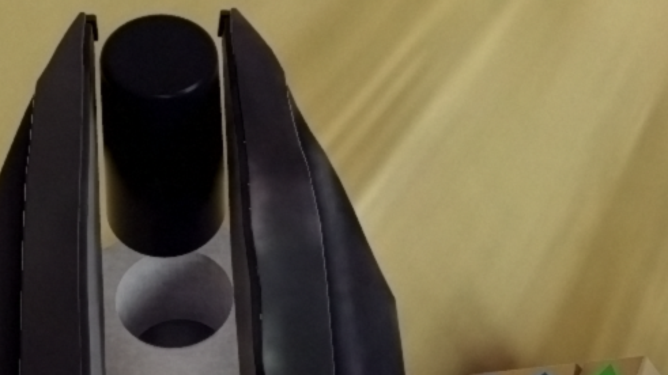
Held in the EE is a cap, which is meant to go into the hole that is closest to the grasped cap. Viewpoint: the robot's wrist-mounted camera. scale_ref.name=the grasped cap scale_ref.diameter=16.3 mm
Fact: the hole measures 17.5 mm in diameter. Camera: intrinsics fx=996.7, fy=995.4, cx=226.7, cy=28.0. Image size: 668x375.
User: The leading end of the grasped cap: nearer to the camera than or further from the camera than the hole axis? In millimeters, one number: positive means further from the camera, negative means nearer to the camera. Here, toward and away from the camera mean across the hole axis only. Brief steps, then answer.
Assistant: Leading end at (166, 207), hole at (174, 296)
Gap along the axis ≈ 19.8 mm
Pushed straight in, it lands at (172, 295)
Its miss has a component of 1.2 px further from the camera
Scale that way ≈ 5.62 px/mm
Offset = 1.2 / 5.62 = 0.2 mm
=> 0.2

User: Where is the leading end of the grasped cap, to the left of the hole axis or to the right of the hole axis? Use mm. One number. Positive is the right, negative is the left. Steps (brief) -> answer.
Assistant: Leading end at (166, 207), hole at (174, 296)
Gap along the axis ≈ 19.8 mm
Pushed straight in, it lands at (172, 295)
Its miss has a component of 2.3 px to the left
Scale that way ≈ 6.75 px/mm
Offset = 2.3 / 6.75 = 0.3 mm
=> -0.3

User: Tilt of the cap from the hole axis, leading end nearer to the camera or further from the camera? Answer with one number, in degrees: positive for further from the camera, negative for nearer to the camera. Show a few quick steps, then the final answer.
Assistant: If it were straight, the cap would be seen about 41° from end-on
It's seen about 35° from end-on
Its rear end leans 41 - 35 = 6° nearer to the camera, so its leading end points further from the camera
=> 6

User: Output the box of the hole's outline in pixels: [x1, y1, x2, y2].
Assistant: [115, 249, 233, 348]

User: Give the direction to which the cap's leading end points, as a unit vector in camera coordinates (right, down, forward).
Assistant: [-0.02, 0.71, 0.70]

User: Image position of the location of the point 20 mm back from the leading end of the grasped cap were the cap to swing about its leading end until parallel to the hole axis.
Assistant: (159, 99)

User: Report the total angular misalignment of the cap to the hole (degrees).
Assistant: 6
